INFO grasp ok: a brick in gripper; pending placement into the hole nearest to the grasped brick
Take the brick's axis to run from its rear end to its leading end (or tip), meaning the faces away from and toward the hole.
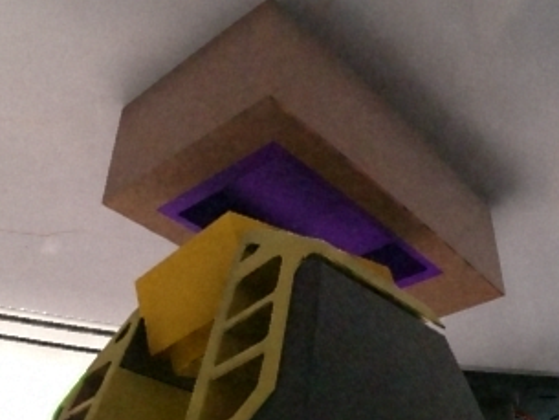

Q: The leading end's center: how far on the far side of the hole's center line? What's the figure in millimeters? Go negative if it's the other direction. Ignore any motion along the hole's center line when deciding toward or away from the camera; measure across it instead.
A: -10
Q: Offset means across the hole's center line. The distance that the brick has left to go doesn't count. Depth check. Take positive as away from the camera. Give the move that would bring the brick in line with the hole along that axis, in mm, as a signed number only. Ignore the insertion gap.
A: +10
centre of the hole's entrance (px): [312, 243]
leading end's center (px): [273, 273]
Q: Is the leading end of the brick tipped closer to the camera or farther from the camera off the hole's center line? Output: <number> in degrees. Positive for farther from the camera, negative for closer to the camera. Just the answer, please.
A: -4
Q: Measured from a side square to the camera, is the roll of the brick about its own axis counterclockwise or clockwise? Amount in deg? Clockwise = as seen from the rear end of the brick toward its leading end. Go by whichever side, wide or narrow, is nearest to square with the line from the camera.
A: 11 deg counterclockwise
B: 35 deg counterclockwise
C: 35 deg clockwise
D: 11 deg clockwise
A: B
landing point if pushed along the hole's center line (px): [274, 222]
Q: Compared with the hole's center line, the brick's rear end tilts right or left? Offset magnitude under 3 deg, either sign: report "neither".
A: right
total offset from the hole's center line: 15 mm
